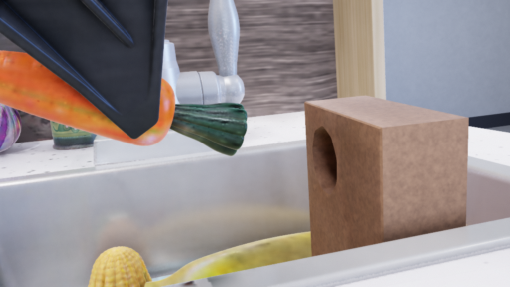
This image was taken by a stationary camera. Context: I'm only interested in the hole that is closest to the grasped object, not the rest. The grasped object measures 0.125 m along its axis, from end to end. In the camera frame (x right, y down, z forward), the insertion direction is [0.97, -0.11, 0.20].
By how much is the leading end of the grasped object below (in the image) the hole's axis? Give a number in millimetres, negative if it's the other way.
-17
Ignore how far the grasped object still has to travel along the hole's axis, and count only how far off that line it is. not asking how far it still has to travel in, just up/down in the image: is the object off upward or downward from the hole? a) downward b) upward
b
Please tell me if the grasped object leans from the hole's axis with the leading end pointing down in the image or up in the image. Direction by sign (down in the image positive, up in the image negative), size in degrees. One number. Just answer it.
17.8
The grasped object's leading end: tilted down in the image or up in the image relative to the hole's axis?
Down
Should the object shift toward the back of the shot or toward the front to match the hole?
Toward the front
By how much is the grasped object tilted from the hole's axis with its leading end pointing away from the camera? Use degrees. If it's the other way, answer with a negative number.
11.5
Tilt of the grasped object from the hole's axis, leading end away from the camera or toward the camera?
Away
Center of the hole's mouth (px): (323, 160)
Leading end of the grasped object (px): (238, 131)
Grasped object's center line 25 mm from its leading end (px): (182, 118)
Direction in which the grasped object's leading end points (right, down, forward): [0.91, 0.20, 0.37]
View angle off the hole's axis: 70.6°
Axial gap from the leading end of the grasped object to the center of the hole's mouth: 34 mm
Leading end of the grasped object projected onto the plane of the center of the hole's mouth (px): (311, 122)
